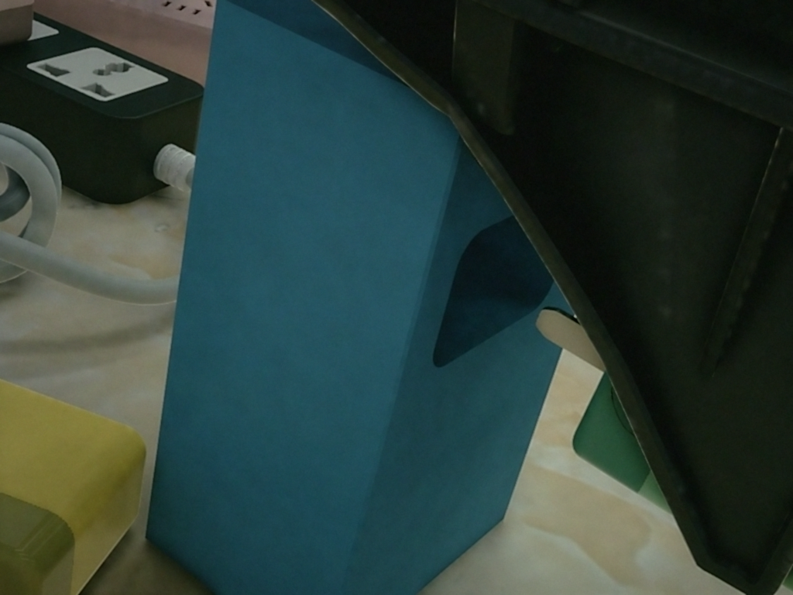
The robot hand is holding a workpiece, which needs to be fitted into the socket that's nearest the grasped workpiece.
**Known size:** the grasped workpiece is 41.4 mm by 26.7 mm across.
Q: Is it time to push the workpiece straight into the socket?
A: Not yet. Tilt the workpiece's rear end 8° closer to the camera, pivoting on its leading end. Turn it 6° clockwise, as seen from its rear end. Then push it straight in.
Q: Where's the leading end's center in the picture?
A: (555, 299)
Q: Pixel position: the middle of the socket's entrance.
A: (510, 274)
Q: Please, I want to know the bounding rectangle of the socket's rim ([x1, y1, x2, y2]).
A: [426, 179, 587, 377]
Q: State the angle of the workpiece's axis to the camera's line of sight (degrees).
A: 79
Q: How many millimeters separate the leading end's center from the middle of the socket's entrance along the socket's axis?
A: 9.8 mm
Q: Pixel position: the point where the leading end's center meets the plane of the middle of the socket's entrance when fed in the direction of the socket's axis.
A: (510, 274)
